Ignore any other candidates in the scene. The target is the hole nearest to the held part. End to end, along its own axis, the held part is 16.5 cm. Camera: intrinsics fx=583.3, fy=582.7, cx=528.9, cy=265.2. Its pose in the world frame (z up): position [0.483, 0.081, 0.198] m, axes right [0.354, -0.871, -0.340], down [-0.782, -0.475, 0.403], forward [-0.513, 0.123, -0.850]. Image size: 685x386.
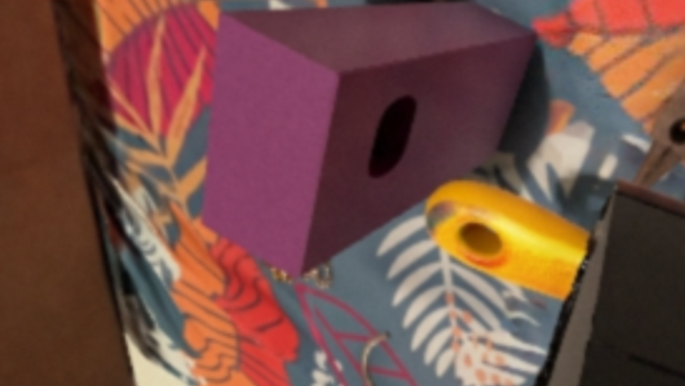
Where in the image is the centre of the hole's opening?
(392, 137)
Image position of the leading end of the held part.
(427, 202)
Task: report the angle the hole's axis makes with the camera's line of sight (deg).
66
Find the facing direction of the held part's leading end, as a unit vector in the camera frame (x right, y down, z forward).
[-0.91, -0.40, 0.12]
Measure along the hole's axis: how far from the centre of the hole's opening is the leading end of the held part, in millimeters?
13.3 mm
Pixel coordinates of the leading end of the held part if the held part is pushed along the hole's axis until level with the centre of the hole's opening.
(380, 176)
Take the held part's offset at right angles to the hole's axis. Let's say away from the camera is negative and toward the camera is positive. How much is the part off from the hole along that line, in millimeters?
-3.5 mm
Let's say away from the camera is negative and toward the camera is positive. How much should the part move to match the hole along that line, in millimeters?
+3.5 mm
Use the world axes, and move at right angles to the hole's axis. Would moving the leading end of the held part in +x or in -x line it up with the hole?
+x
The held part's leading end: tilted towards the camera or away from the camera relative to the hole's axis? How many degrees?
1° towards
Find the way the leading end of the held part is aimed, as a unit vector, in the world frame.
[-0.07, 1.00, 0.05]
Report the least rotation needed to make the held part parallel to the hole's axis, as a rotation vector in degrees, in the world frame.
[-3, 0, -4]
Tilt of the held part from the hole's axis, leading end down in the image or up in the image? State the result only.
down
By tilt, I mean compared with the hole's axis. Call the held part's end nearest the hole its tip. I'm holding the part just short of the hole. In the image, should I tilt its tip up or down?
Up
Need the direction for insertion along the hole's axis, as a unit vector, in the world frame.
[0.00, 1.00, 0.00]
